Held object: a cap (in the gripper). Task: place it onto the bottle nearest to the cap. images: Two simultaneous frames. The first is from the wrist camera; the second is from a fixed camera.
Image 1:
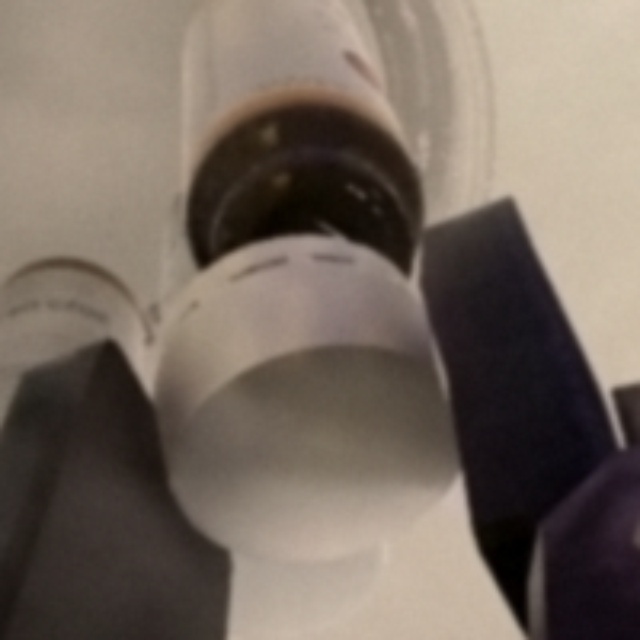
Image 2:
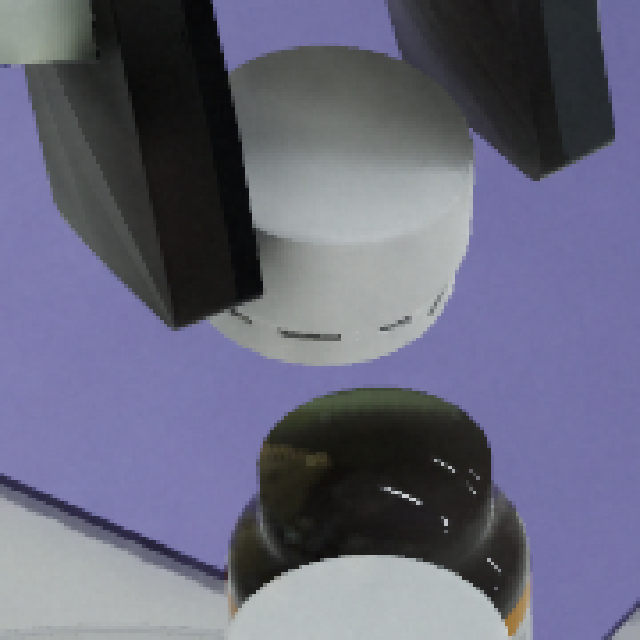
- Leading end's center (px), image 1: (291, 345)
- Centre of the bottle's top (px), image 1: (314, 263)
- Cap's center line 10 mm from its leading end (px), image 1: (314, 430)
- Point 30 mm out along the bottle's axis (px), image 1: (353, 452)
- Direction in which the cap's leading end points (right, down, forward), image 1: [-0.13, -0.42, 0.90]
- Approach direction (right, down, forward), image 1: [-0.04, -0.29, 0.96]
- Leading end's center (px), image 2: (318, 267)
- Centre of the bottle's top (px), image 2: (373, 461)
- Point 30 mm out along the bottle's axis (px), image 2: (363, 158)
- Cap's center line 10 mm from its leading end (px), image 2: (327, 174)
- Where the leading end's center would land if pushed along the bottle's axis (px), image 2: (325, 448)
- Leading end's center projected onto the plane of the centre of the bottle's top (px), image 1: (276, 242)
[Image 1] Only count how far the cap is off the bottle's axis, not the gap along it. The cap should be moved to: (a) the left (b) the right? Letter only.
b
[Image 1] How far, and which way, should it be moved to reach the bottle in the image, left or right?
3.1 mm right
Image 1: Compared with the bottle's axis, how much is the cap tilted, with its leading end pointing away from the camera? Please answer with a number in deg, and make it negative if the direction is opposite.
-9
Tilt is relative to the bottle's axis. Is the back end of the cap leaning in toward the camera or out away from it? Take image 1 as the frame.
away
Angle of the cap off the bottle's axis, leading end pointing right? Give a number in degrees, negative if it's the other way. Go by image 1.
-4
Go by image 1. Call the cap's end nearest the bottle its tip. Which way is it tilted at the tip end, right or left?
left
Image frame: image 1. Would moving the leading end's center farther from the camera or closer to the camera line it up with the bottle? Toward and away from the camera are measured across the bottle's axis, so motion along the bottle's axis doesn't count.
Farther
